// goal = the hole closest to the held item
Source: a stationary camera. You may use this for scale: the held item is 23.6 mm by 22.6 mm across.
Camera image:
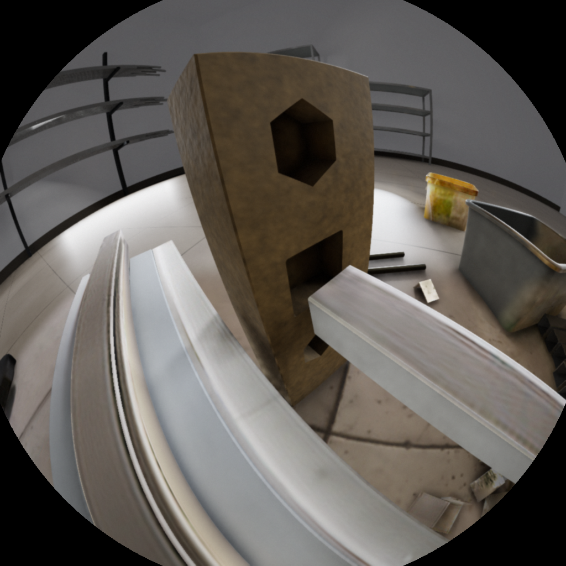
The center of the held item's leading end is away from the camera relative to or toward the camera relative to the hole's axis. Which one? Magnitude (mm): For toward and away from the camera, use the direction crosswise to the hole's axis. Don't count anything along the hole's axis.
8 mm away
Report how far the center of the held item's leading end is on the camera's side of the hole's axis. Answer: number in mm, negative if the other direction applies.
-8
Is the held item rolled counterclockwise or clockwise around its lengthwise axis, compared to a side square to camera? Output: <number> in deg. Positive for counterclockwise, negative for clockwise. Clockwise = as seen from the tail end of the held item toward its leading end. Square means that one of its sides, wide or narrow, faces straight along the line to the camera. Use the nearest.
-32
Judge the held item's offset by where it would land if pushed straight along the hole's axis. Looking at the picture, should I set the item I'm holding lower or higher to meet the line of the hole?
higher
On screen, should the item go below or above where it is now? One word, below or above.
above
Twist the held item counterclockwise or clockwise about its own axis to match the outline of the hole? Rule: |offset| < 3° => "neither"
clockwise
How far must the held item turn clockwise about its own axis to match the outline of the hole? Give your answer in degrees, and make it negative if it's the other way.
5
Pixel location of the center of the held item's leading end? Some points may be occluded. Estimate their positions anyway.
(332, 300)
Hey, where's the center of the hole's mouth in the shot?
(318, 274)
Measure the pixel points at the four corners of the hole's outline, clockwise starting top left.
(285, 260), (342, 229), (341, 283), (294, 317)
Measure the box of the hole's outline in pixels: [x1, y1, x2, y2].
[285, 229, 342, 317]
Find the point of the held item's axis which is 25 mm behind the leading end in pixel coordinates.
(383, 334)
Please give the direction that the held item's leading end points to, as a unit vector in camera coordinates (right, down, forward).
[-0.59, -0.42, 0.68]
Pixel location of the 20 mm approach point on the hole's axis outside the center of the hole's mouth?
(360, 298)
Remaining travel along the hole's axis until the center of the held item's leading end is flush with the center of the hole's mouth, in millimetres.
7 mm
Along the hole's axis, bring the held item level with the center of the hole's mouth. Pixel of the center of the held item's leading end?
(320, 292)
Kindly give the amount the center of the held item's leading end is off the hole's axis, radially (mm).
10
